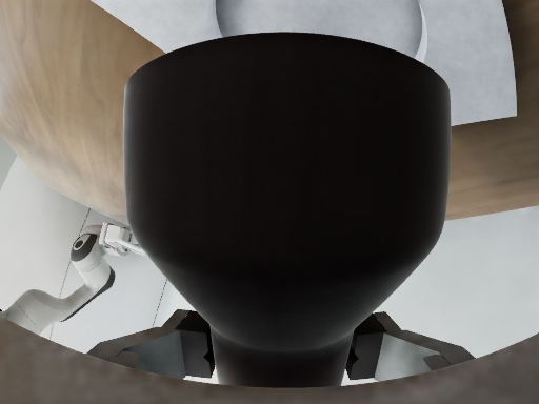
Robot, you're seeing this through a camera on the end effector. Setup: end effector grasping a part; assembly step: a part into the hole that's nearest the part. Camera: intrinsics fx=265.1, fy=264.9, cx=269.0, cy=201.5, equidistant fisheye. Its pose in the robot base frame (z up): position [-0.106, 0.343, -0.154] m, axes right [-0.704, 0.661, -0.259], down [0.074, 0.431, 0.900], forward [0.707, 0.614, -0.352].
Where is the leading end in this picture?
[287, 98]

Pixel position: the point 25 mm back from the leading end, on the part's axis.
[286, 193]

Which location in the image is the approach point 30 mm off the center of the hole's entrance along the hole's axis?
[293, 99]

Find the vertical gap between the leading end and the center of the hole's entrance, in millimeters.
33.4

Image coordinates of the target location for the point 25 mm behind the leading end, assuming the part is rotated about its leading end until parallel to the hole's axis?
[260, 181]

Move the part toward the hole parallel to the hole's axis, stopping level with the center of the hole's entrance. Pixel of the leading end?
[308, 34]

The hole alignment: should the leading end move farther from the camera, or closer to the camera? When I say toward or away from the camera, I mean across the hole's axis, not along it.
farther

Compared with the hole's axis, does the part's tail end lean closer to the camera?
no

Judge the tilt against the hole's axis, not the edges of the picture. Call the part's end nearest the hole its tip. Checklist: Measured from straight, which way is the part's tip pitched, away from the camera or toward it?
The tip is pitched 31° toward the camera.

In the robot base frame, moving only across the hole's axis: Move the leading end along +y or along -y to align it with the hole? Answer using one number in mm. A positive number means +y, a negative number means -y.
3.3

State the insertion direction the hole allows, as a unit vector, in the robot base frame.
[0.00, 0.00, -1.00]

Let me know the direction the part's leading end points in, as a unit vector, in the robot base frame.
[-0.21, -0.53, -0.83]

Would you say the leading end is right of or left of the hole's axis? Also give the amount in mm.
1.5 mm left

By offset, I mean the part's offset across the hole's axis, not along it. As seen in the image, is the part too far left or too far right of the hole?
Too far left

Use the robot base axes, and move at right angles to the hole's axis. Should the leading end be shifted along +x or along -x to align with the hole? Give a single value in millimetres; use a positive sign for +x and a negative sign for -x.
1.7

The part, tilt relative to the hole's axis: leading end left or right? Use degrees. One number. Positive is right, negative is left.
-16

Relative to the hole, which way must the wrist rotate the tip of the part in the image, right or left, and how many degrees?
Right, 16 degrees
